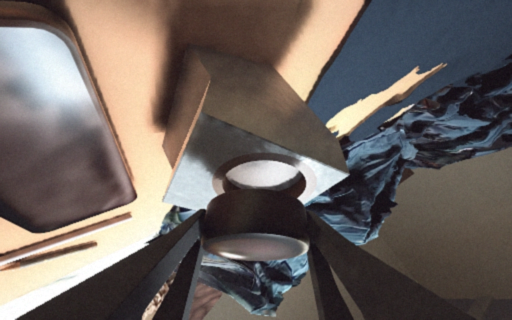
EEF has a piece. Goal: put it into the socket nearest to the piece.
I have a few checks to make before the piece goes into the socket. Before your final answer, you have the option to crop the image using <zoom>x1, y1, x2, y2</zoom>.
<zoom>170, 100, 360, 290</zoom>
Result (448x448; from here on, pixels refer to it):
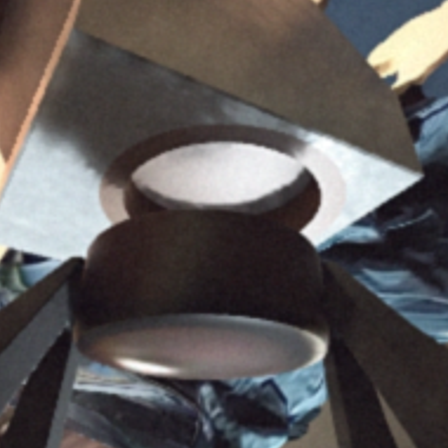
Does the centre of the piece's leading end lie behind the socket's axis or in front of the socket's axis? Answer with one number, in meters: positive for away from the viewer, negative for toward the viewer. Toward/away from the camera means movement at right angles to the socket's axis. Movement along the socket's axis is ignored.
-0.0092
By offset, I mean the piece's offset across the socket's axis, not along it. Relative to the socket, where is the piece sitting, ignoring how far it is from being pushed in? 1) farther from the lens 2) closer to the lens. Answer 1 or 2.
2
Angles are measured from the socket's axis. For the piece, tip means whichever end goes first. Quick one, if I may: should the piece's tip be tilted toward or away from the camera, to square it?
Away
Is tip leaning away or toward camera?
toward
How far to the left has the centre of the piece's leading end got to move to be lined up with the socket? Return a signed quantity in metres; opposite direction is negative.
-0.0047
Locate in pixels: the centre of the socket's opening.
(221, 205)
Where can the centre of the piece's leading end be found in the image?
(203, 263)
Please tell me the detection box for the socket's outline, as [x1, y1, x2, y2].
[123, 142, 320, 252]
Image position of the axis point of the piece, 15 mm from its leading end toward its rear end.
(201, 329)
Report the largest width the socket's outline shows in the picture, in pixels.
198 px
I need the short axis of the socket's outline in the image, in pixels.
109 px
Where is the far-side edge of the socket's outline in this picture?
(220, 252)
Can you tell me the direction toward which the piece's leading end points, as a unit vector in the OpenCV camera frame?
[0.02, -0.80, 0.60]
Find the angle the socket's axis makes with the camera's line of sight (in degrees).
57.2°
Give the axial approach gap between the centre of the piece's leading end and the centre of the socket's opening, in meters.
0.0220 m
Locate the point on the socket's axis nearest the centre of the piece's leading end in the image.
(222, 280)
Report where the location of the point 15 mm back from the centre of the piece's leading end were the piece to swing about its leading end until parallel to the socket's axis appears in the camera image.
(202, 327)
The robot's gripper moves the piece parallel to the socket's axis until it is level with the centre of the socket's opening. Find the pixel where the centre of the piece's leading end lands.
(204, 186)
